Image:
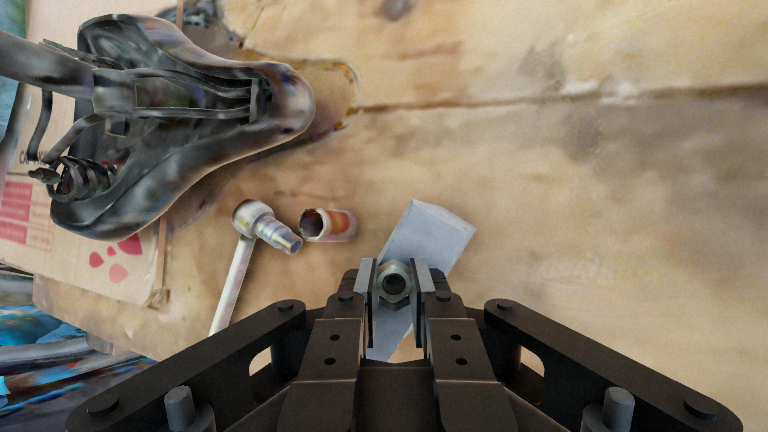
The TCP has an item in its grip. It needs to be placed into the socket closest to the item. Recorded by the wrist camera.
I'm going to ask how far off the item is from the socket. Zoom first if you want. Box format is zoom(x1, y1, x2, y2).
zoom(310, 210, 440, 340)
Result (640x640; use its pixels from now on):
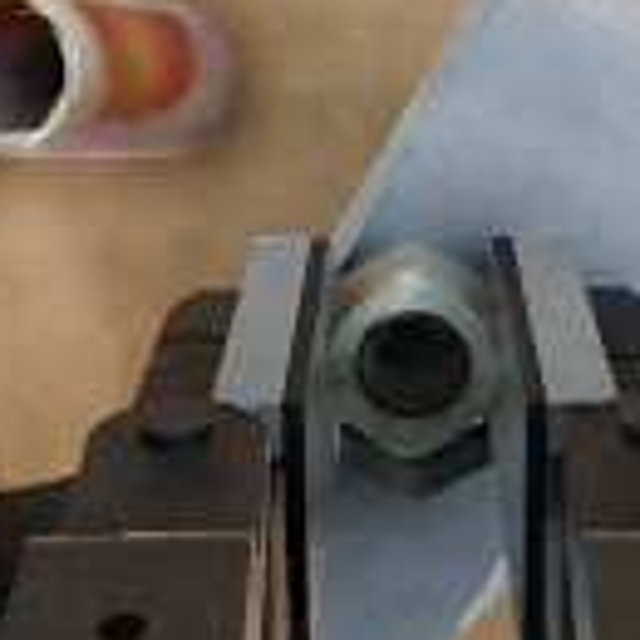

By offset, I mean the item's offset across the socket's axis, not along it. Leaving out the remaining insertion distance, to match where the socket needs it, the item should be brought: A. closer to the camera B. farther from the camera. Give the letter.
B

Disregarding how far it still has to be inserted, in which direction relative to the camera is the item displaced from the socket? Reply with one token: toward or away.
toward

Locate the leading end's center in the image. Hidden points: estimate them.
[411, 326]

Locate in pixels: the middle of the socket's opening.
[417, 416]

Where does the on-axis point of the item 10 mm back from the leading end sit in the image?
[412, 364]

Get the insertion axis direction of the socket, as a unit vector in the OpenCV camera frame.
[0.02, -0.22, 0.98]

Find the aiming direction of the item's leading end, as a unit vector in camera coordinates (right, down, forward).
[0.02, -0.16, 0.99]

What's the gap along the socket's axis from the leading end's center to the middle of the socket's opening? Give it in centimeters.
0.39 cm

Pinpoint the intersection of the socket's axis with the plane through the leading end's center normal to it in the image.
[418, 434]

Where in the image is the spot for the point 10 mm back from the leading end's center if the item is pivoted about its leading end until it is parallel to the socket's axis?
[412, 370]

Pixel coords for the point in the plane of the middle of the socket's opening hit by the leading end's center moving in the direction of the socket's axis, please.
[410, 310]

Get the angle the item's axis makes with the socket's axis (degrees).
3°
